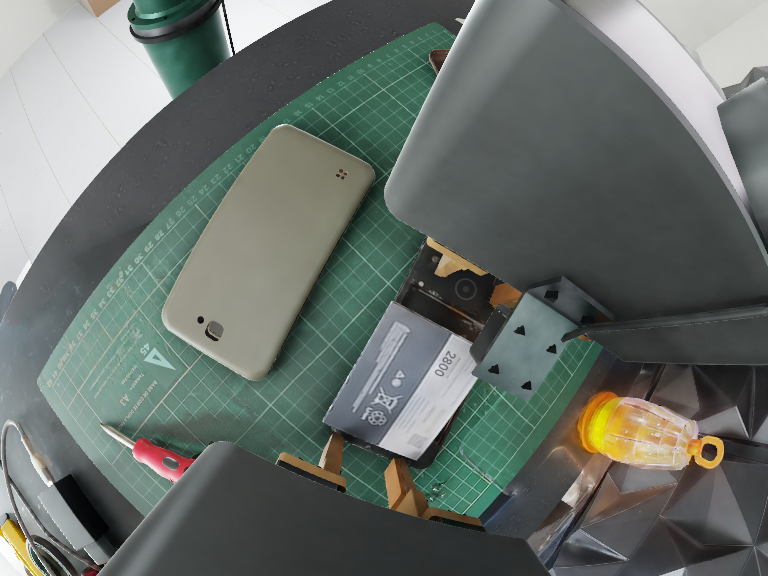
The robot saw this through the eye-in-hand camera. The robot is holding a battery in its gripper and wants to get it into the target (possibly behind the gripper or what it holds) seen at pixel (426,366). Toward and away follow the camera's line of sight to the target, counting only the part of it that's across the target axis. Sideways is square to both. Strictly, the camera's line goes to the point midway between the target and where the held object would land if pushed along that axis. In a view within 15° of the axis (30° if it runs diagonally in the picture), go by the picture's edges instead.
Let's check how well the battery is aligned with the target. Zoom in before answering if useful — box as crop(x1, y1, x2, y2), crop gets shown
crop(230, 266, 540, 576)
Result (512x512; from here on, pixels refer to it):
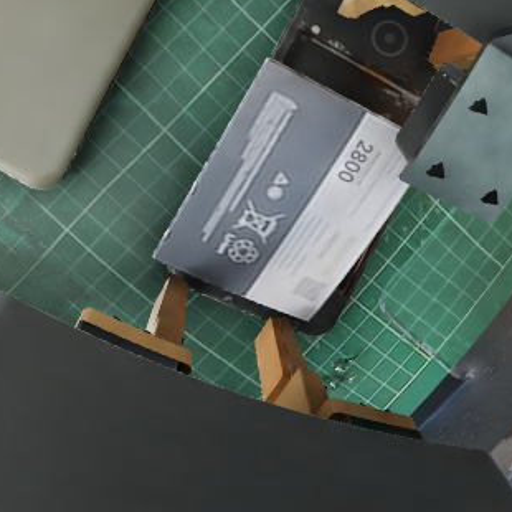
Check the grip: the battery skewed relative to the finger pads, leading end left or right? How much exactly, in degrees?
Unclear from this view: somewhere between 18.0 degrees left and 17.0 degrees right. I'd look again from closer, or from another side.
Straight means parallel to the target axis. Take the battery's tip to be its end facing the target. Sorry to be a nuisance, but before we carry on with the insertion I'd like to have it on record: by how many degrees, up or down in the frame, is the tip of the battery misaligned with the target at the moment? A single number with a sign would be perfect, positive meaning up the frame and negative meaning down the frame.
+19.7°
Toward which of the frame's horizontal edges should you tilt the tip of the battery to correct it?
Toward the bottom edge
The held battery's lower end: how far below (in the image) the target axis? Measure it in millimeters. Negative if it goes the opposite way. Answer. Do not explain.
+16.5
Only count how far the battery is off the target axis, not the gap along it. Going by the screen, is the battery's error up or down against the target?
The error is down on the screen.
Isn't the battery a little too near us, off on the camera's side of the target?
Yes
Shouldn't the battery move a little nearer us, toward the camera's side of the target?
No
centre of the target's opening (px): (325, 166)
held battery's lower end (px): (290, 203)
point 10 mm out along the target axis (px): (334, 169)
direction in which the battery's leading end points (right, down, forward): [0.00, -0.18, 0.98]
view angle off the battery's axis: 28.2 degrees
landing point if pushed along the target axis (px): (276, 193)
